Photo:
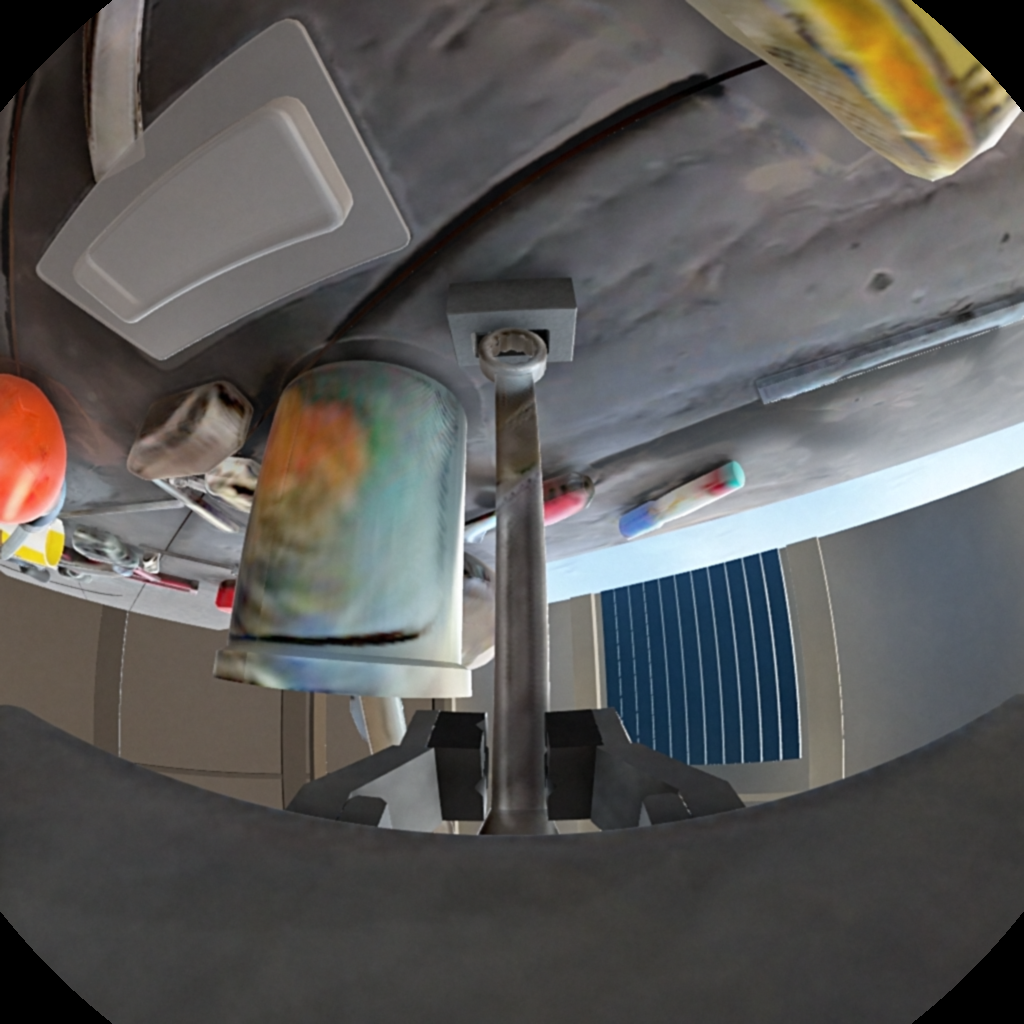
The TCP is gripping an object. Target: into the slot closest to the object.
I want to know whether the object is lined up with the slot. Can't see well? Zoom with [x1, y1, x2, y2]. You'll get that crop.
[380, 260, 710, 590]
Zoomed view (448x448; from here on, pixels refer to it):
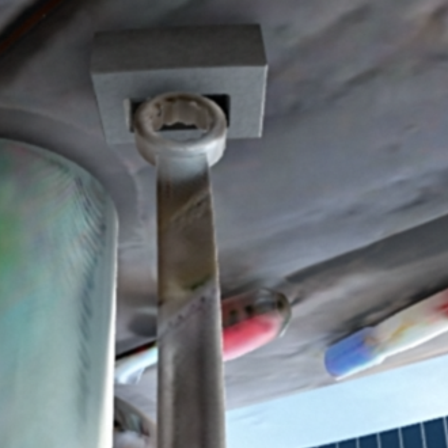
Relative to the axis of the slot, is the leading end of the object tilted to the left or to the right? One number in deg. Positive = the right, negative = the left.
1
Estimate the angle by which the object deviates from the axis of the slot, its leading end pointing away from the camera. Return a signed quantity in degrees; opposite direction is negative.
6
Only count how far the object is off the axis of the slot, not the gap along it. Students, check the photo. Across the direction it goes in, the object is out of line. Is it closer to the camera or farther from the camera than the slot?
Closer
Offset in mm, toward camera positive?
5.9 mm
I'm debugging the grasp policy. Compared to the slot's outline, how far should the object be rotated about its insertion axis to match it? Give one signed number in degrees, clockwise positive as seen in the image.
-3°
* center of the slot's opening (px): (177, 113)
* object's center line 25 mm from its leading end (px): (178, 172)
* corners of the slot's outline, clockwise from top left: (122, 98), (230, 93), (229, 128), (128, 133)
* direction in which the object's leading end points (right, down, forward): [-0.01, -0.88, 0.47]
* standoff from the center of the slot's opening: 1.7 mm
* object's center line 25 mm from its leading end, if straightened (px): (180, 179)
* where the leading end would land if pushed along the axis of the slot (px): (178, 98)
